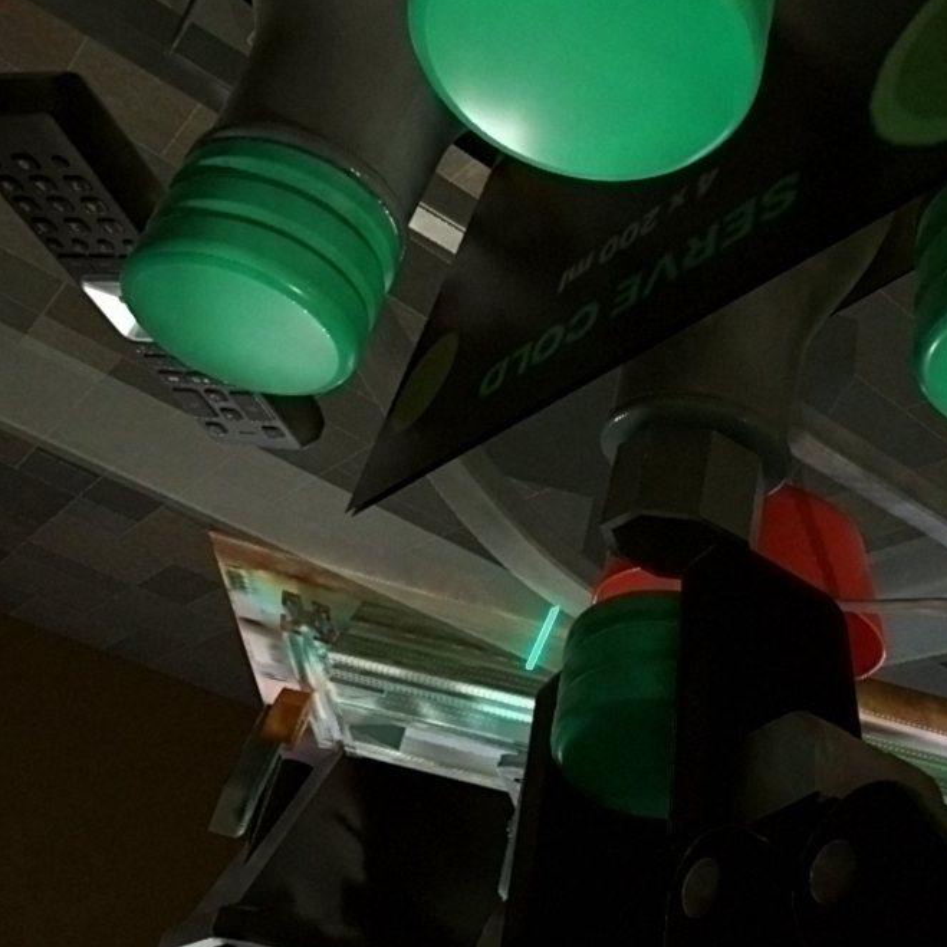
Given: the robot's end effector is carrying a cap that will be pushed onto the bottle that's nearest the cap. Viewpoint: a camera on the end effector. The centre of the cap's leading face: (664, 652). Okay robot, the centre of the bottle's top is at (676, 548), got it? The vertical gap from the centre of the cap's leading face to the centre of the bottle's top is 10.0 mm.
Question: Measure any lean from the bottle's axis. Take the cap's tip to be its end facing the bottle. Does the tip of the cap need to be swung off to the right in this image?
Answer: Yes.
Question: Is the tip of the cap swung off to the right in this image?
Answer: No.
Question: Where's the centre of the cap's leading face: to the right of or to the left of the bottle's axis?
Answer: Right
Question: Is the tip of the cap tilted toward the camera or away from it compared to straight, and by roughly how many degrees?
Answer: Away from the camera, 17°
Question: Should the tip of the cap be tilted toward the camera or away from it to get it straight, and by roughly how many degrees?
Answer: Toward the camera, 17°
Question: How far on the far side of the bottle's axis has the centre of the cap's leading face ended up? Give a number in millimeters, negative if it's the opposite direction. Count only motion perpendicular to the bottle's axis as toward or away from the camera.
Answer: 9.4
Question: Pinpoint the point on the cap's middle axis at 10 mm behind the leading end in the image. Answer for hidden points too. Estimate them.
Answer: (659, 722)
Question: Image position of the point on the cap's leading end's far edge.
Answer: (656, 711)
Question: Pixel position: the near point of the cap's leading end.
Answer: (673, 587)
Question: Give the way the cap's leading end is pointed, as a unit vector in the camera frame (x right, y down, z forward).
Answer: [0.09, -0.58, 0.81]
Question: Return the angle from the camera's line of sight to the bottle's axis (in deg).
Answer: 65°
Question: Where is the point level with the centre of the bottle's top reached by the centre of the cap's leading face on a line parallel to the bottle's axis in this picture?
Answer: (677, 579)
